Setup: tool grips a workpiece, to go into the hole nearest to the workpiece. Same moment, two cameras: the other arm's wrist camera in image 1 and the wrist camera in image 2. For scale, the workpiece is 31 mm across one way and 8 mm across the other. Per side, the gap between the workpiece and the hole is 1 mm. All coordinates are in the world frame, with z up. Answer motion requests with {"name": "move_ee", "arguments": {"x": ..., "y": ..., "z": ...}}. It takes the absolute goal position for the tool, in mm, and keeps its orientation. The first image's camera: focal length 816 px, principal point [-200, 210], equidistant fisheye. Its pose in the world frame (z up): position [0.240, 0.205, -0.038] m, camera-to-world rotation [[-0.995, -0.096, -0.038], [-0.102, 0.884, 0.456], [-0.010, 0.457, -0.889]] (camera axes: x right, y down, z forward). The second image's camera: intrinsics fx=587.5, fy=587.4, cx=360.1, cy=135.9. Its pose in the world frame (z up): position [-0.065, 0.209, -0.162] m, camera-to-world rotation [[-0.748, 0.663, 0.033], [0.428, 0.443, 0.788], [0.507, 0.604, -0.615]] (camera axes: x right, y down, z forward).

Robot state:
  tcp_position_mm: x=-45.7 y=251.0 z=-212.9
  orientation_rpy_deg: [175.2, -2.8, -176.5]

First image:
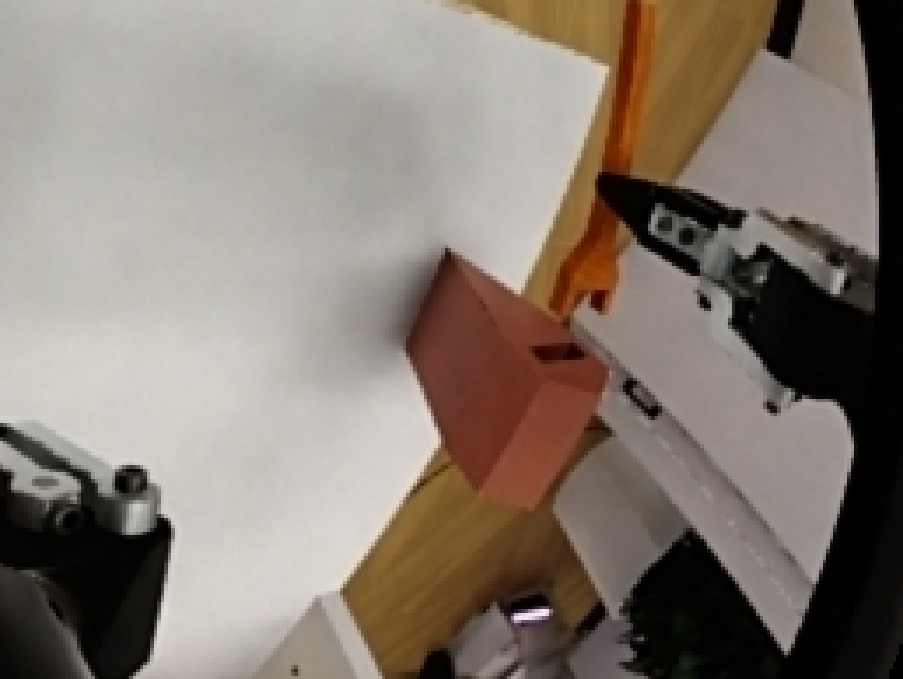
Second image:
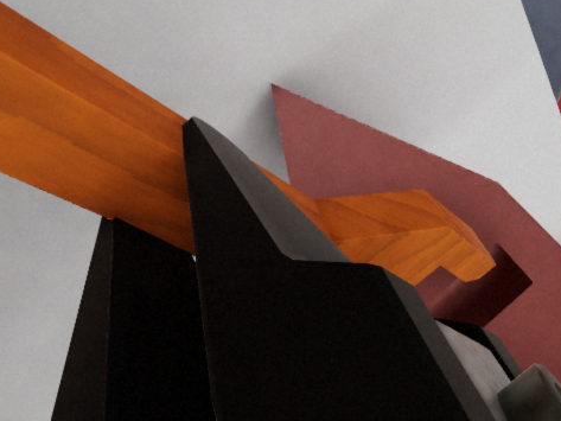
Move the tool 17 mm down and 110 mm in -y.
{"name": "move_ee", "arguments": {"x": -45.7, "y": 141.0, "z": -229.9}}

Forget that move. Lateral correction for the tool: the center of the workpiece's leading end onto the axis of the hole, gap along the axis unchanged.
{"name": "move_ee", "arguments": {"x": -45.7, "y": 251.0, "z": -213.1}}
